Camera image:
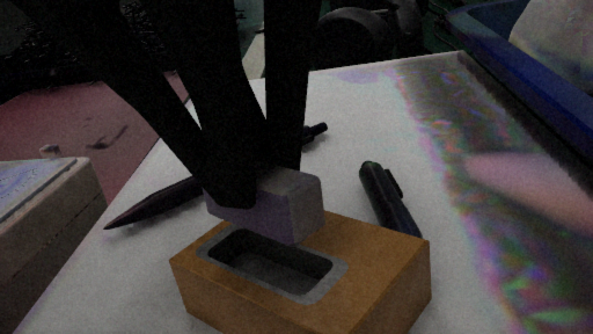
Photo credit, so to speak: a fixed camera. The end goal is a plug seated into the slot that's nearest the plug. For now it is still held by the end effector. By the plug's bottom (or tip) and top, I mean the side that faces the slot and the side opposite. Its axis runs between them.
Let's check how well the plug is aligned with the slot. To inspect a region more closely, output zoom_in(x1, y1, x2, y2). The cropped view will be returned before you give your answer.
zoom_in(170, 104, 400, 334)
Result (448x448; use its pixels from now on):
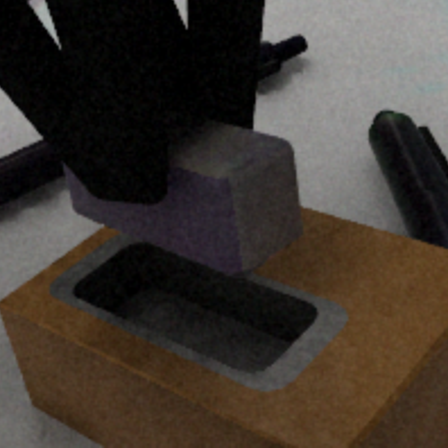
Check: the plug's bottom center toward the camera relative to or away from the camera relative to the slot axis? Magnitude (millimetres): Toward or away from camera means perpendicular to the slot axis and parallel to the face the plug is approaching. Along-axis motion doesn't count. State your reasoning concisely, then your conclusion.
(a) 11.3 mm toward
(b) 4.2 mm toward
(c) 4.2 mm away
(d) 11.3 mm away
Bottom at [183, 230], slot at [189, 300]
Gap along the axis ≈ 9.5 mm
Pushed straight in, it lands at [195, 281]
Its miss has a component of 16.6 px away from the camera
Scale that way ≈ 3.98 px/mm
Offset = 16.6 / 3.98 = 4.2 mm
Answer: c
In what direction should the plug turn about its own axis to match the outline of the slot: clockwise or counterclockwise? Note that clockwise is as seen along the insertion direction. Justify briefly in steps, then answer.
Across its bottom, its midline runs from [148, 250] to [217, 211]
Matched to the slot, that would run from [150, 251] to [215, 210]
So it's rolled about 4° clockwise
Answer: Counterclockwise
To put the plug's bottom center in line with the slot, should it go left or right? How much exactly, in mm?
Left, 1.6 mm
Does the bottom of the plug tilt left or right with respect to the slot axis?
Left
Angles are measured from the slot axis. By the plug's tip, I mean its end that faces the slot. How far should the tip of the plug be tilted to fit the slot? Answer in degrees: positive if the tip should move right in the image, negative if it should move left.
+3°
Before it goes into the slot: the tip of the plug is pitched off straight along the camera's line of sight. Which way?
Toward the lens
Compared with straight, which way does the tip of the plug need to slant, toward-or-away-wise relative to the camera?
Away from the camera
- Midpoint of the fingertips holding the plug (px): [176, 172]
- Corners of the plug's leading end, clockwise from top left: [72, 219], [140, 184], [309, 242], [239, 288]
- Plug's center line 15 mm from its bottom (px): [167, 137]
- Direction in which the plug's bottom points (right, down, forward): [0.13, 0.92, 0.36]
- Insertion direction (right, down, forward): [0.16, 0.88, 0.45]
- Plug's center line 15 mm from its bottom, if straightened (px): [163, 142]
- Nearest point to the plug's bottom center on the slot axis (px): [176, 248]
